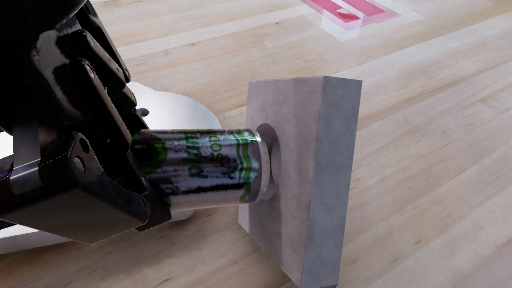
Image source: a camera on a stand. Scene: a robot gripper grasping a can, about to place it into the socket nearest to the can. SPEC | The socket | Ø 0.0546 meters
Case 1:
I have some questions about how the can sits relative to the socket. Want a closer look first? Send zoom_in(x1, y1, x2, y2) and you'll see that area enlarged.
zoom_in(100, 80, 300, 280)
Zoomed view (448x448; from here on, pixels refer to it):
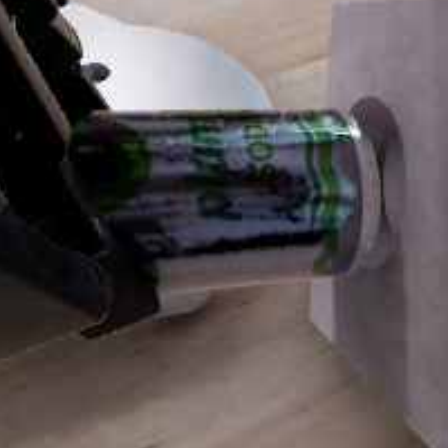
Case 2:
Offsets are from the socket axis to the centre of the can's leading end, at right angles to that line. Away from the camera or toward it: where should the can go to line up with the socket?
Toward it
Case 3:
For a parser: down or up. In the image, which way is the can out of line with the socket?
down
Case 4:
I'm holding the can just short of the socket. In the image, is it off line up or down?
down
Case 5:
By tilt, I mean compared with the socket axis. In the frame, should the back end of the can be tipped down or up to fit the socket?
up
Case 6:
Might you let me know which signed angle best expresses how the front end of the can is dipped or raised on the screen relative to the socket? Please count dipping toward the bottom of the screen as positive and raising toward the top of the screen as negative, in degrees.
-3°
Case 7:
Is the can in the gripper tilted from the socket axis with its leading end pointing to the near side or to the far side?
Near side
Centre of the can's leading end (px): x=353, y=190
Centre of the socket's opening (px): x=366, y=181
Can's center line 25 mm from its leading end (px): x=278, y=194
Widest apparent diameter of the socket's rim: 171 px
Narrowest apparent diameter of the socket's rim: 73 px
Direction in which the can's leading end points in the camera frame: [0.93, -0.03, 0.37]
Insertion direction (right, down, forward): [0.91, 0.02, 0.40]
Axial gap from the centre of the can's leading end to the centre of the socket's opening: 3.3 mm
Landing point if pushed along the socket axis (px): x=362, y=190
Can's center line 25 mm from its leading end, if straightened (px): x=279, y=190
